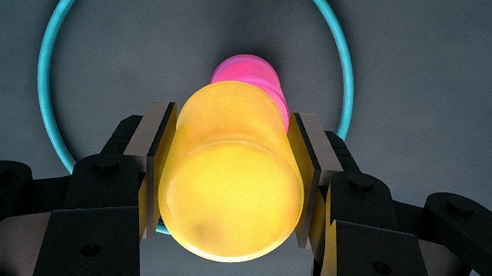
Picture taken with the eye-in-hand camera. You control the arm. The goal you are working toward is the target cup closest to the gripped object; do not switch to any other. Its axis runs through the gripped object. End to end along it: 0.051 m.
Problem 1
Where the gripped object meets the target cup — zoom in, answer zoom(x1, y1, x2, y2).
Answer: zoom(140, 50, 340, 250)
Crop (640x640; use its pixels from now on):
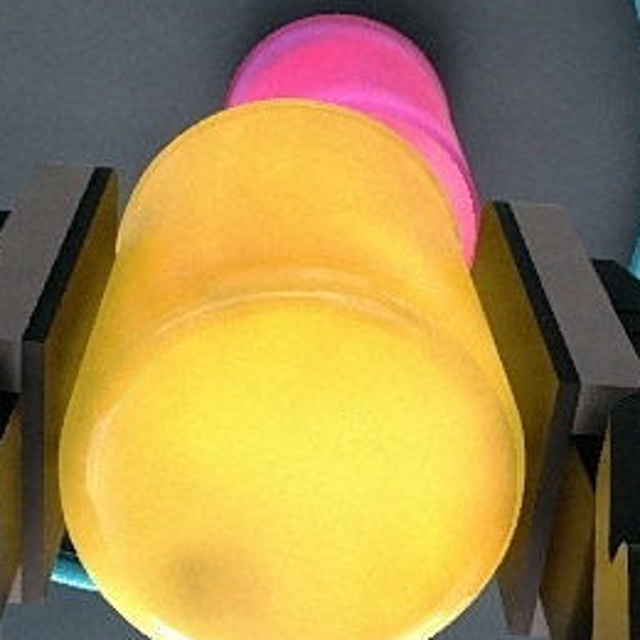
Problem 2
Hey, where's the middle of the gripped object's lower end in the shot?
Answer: (289, 267)
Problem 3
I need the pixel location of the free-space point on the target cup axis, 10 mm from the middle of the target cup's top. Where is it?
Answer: (356, 262)
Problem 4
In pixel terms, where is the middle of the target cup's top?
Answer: (352, 233)
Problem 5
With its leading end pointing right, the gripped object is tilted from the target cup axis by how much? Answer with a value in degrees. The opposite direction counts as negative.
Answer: 0
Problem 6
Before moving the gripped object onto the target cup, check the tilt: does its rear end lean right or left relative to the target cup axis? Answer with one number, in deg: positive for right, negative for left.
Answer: 0
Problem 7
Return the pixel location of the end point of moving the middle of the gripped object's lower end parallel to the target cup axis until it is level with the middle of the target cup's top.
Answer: (289, 264)
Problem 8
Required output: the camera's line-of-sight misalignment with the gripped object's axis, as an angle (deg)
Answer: 19°
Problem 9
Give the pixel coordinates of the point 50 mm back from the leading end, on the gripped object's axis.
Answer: (293, 485)
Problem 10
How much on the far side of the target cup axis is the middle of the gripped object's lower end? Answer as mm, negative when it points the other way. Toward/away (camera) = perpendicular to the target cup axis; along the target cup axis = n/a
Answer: 3
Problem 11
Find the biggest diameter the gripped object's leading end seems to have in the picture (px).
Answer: 344 px
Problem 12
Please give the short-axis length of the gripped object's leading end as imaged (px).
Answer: 322 px
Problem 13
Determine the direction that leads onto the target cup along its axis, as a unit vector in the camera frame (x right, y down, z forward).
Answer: [-0.03, -0.32, 0.95]
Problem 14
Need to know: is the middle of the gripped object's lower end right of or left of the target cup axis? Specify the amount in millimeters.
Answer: left, 7 mm
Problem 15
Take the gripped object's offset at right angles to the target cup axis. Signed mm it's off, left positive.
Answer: 7 mm
